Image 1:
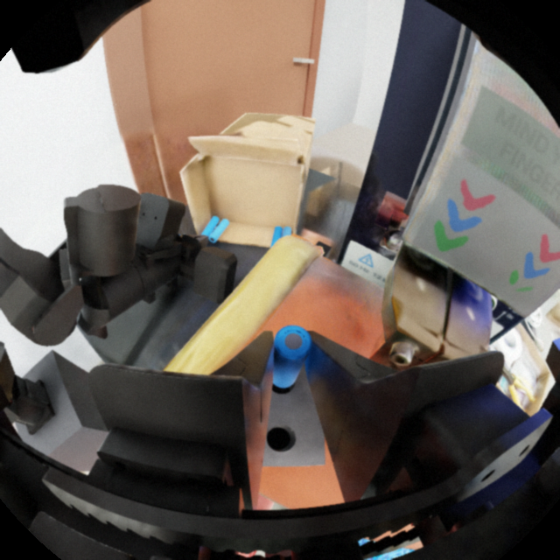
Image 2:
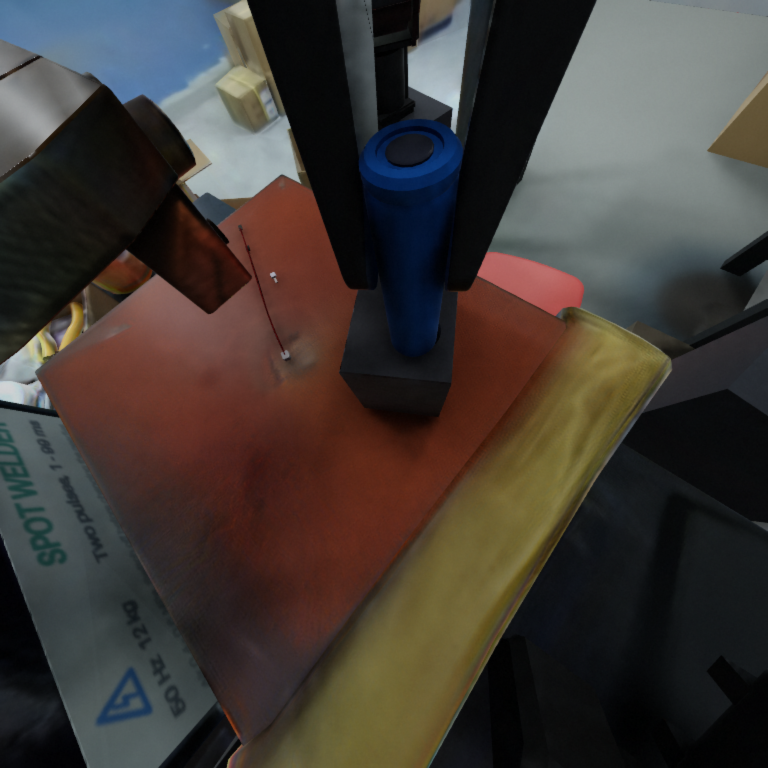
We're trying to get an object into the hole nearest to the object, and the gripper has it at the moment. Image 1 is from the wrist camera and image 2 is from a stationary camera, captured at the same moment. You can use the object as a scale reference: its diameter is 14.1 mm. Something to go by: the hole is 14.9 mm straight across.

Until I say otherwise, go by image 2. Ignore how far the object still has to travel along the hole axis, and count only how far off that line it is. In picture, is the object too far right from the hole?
No
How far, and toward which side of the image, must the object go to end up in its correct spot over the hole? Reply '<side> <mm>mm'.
right 1.1mm
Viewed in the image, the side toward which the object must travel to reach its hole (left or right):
Right
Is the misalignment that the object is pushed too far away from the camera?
No
